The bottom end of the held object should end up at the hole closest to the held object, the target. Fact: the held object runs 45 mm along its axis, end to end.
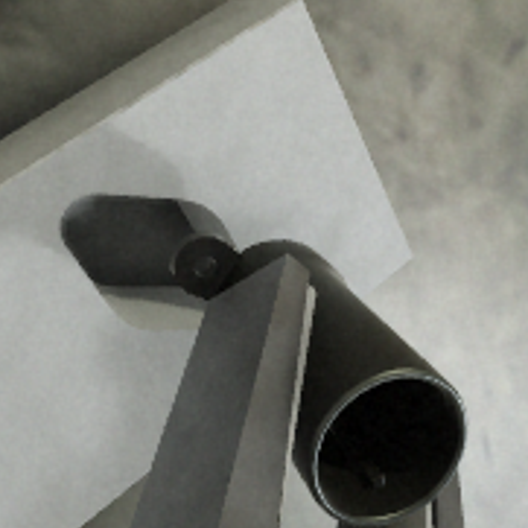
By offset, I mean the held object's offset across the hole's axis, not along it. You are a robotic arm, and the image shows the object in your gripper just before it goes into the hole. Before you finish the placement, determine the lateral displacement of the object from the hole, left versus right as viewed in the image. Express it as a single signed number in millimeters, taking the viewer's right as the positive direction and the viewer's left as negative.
+12.3 mm

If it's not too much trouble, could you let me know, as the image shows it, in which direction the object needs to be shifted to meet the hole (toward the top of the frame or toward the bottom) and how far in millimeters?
Toward the top of the frame, 3.5 mm

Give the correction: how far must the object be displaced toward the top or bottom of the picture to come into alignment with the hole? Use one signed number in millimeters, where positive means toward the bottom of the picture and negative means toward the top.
-3.5 mm

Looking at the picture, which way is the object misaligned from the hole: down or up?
Down

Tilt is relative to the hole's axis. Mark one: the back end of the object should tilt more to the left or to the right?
right

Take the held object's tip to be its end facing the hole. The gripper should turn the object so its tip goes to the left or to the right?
So the tip goes to the left.

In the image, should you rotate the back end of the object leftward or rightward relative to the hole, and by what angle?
Rightward, 10.1°

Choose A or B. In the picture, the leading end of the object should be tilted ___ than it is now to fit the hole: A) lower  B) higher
A
